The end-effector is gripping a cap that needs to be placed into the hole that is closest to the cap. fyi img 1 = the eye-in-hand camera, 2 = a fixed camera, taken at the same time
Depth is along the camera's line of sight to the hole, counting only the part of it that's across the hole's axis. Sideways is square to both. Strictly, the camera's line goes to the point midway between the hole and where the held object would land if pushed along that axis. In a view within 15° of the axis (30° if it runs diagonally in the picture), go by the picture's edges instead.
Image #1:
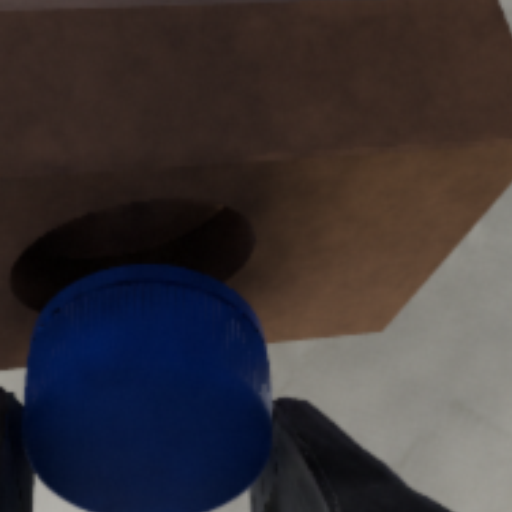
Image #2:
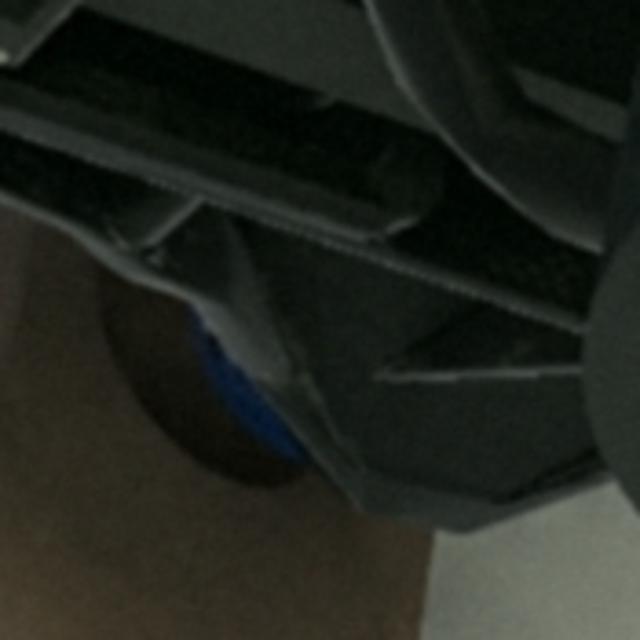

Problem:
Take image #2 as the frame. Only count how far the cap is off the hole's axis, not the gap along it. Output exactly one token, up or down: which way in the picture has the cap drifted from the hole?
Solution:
down

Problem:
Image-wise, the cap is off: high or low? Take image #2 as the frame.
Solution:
Low

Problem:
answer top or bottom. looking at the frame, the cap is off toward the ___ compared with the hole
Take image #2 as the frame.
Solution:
bottom

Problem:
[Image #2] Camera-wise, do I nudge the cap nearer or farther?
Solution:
nearer

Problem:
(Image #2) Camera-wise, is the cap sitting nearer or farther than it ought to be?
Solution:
farther

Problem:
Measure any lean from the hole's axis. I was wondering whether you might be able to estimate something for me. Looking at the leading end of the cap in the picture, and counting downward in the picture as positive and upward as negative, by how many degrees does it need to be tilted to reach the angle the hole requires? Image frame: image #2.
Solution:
-10°

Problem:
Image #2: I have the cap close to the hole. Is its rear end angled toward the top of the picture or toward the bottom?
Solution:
Top

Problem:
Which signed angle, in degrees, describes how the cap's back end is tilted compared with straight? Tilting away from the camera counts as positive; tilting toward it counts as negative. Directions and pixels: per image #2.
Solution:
-23°

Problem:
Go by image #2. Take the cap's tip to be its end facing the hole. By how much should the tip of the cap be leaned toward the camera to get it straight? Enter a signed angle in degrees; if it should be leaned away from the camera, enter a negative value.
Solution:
23°

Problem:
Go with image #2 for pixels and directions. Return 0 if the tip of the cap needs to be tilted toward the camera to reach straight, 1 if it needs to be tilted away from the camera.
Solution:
0
